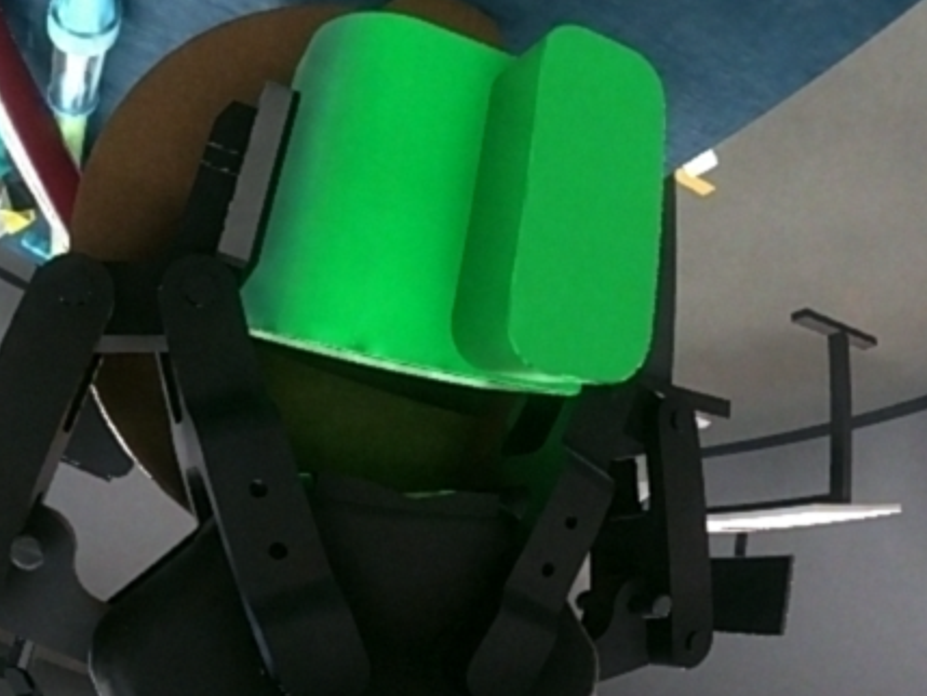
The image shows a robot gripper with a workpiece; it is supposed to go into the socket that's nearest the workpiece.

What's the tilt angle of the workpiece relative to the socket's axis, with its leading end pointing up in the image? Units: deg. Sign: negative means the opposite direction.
+10
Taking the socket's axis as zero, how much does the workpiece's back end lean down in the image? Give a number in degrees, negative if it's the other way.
+10
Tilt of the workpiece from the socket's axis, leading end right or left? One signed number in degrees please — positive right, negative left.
+5
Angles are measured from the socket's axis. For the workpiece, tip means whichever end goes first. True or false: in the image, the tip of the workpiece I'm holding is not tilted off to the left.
True
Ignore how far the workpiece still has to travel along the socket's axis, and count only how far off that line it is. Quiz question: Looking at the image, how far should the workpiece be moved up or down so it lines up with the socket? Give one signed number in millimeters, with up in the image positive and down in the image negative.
-4.5 mm
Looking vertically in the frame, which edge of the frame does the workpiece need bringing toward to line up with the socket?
The bottom edge
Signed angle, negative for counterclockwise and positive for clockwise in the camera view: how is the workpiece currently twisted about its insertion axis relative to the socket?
-6°
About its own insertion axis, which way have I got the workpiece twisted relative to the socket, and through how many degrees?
Counterclockwise, through 6 degrees.
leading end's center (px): (390, 230)
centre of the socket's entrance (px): (397, 260)
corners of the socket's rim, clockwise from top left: (315, 103), (520, 198), (484, 420), (229, 336)
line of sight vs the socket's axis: 30°
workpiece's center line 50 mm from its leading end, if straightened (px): (515, 132)
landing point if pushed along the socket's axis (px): (377, 239)
